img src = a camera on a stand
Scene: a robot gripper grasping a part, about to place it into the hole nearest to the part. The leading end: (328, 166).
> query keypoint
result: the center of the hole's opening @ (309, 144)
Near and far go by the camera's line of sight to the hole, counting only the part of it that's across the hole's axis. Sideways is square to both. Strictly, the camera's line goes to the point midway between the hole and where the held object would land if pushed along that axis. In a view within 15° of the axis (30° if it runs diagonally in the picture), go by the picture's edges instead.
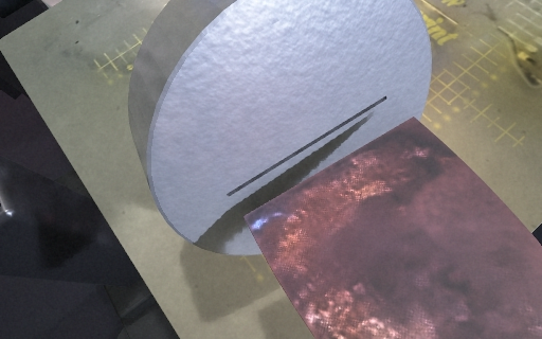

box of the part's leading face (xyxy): [243, 116, 413, 216]
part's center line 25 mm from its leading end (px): (362, 209)
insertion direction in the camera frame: [-0.45, -0.57, 0.69]
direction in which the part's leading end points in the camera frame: [-0.37, -0.61, 0.70]
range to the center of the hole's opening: 14.7 cm
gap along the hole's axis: 13 mm
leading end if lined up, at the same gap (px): (326, 161)
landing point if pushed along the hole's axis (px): (311, 150)
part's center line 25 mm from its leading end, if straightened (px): (368, 206)
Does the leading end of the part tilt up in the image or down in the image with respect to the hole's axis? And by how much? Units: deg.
up, 5°
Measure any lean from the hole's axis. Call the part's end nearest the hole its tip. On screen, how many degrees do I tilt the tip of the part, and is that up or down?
5°, down
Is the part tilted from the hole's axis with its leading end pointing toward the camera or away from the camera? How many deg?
away, 2°
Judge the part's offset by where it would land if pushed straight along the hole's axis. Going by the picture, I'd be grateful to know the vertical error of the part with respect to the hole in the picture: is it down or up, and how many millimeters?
Down, 1 mm
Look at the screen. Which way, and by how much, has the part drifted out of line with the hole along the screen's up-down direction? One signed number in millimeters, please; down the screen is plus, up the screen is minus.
+1 mm
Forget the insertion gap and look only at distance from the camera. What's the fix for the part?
Move it toward the camera.
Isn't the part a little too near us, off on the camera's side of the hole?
No
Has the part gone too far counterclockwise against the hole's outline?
Yes
